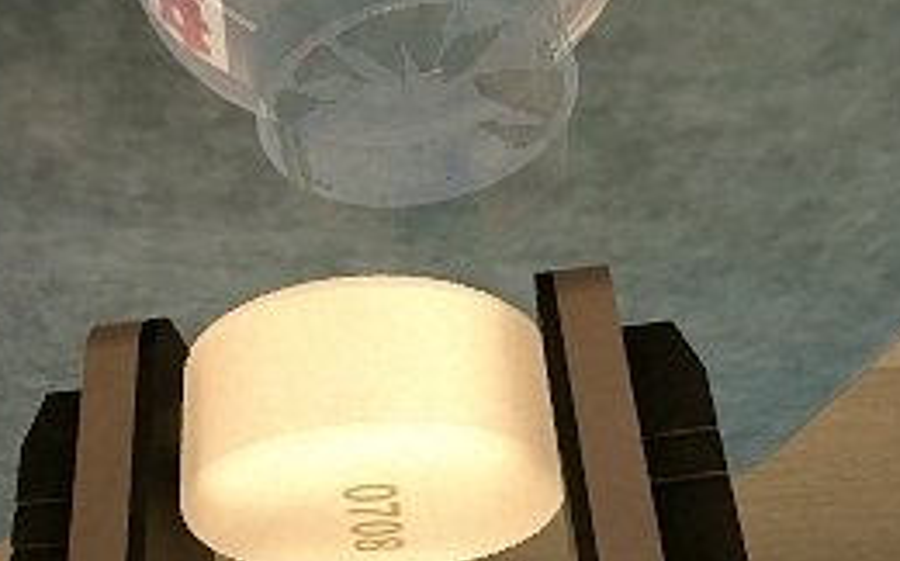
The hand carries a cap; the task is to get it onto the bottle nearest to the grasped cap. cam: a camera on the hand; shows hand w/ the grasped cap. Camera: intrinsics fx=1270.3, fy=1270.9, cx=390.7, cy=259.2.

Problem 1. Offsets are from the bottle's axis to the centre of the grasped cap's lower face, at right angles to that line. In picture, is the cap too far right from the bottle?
No

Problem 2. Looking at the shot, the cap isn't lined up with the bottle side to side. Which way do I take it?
Right

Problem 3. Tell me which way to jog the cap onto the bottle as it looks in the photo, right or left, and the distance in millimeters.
Right, 9.7 millimeters

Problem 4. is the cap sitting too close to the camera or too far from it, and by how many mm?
too far from the camera, 7.5 mm

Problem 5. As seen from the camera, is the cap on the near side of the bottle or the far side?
far

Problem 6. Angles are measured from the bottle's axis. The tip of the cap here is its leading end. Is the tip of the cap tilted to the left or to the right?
The tip is tilted to the right.
